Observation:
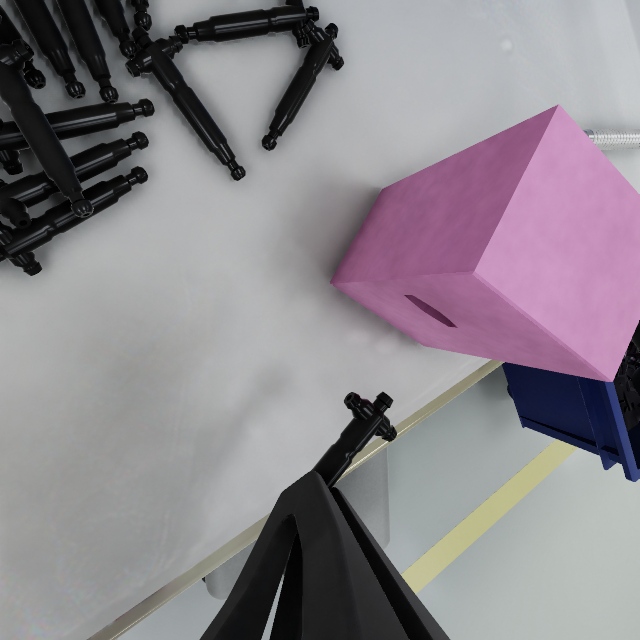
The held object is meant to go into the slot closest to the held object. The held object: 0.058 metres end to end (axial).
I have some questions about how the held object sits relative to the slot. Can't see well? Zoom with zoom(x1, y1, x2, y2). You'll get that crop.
zoom(200, 210, 550, 560)
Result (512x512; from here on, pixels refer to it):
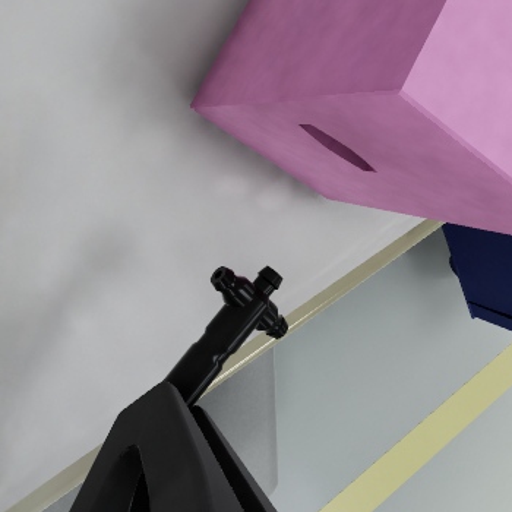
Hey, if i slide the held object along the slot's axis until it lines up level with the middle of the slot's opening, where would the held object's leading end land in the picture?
[340, 144]
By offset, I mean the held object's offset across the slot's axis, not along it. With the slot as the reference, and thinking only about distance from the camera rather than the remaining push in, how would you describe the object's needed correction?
Further from the camera
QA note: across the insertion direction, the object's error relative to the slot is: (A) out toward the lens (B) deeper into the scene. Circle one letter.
A
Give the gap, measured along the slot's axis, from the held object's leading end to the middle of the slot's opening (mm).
33 mm
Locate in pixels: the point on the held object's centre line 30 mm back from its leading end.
[187, 380]
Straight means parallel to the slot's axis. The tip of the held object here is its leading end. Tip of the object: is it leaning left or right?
Right.
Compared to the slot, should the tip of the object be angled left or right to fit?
Left.
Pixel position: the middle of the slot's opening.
[338, 148]
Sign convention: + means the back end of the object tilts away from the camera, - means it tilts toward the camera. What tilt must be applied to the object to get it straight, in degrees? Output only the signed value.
+3
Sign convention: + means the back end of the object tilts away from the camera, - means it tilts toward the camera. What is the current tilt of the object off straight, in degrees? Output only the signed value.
-3
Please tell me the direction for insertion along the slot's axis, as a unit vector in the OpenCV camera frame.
[0.48, -0.87, 0.13]
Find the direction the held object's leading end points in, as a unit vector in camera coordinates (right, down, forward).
[0.65, -0.75, 0.14]
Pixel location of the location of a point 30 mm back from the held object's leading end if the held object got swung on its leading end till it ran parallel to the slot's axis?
[210, 396]
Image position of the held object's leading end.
[274, 272]
